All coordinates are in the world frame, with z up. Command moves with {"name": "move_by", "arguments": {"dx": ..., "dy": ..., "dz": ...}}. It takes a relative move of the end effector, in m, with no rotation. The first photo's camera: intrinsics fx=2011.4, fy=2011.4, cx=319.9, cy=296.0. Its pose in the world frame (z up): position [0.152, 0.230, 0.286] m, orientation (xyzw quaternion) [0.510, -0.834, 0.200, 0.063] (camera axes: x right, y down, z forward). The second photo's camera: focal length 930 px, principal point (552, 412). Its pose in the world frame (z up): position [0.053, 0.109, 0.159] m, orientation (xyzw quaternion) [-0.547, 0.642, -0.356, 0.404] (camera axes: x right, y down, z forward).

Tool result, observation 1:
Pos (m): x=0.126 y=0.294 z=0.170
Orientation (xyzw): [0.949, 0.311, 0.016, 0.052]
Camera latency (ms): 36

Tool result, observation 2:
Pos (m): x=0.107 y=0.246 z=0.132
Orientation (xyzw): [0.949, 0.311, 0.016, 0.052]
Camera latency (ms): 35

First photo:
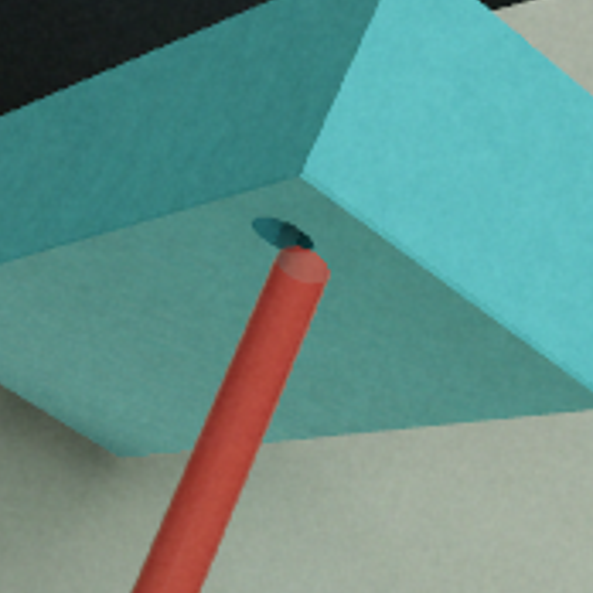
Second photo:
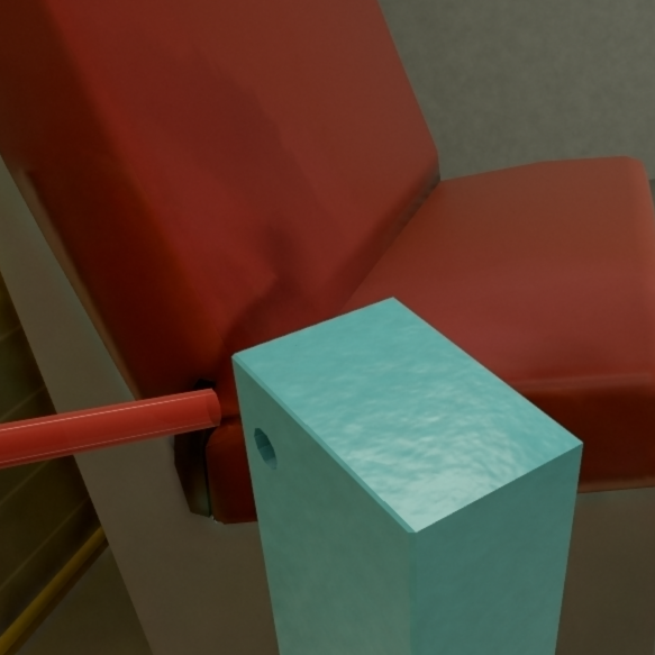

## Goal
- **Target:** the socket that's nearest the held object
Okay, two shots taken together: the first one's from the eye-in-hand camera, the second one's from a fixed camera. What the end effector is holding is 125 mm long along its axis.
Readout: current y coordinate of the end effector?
0.246 m
